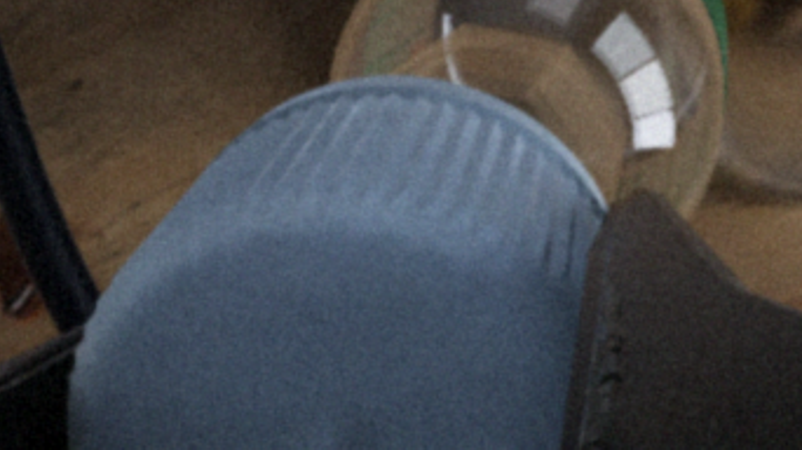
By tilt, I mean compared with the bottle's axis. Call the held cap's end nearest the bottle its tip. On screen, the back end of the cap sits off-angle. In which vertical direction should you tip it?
Up

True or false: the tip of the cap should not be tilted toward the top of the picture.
True

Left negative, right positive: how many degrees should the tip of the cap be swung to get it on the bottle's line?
4°

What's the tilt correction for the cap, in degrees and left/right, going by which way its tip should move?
4° right

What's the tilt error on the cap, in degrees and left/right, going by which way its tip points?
4° left
